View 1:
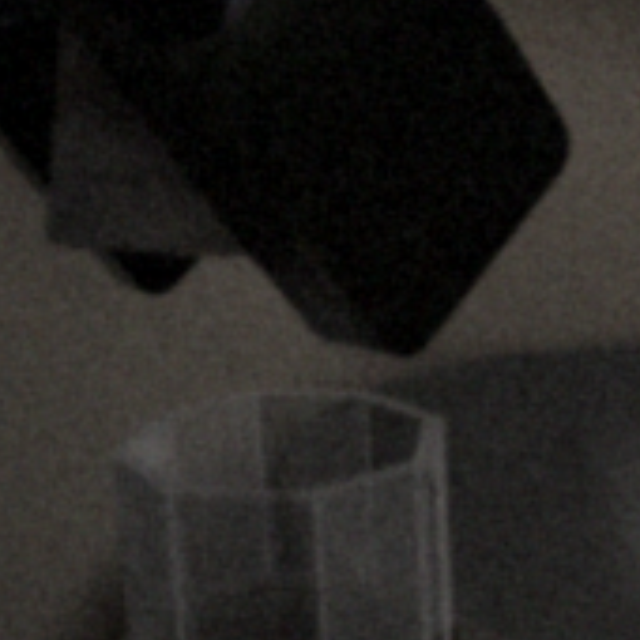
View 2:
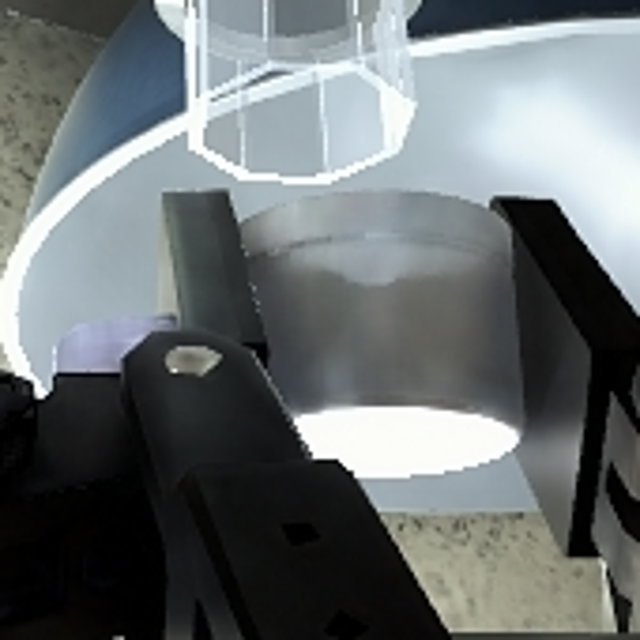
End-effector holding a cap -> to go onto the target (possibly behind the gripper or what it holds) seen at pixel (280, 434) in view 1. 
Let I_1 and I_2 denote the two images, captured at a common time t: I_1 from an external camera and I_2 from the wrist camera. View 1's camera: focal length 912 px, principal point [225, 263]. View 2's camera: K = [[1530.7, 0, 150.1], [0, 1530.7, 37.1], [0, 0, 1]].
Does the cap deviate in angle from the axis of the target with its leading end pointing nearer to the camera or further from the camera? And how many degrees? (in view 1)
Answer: 4 degrees nearer

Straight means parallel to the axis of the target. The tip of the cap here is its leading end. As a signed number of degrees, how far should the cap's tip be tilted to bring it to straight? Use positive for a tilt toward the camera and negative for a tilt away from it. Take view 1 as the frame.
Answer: -4°

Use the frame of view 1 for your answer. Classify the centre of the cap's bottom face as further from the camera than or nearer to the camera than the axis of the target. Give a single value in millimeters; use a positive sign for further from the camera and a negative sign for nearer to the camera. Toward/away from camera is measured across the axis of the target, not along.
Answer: +6

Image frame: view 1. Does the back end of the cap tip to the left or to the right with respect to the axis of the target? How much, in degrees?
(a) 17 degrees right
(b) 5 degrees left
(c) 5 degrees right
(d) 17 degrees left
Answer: c

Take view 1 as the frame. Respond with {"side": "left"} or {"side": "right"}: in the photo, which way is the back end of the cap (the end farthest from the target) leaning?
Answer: {"side": "right"}

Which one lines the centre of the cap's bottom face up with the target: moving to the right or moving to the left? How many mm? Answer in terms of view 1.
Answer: 2 mm right

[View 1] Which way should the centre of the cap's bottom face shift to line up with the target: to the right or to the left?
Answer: Right
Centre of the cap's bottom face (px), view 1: [238, 245]
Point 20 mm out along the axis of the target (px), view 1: [264, 181]
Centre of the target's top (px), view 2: [299, 126]
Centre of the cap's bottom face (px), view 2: [362, 245]
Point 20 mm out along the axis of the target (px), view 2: [309, 286]
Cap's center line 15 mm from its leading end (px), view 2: [372, 381]
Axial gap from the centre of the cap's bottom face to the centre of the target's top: 15 mm
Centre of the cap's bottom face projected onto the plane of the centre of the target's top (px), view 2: [352, 132]
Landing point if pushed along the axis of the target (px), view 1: [249, 414]

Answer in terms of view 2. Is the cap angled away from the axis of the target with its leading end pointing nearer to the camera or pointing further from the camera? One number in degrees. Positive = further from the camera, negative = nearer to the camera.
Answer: -6

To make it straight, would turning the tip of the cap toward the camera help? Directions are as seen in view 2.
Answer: No
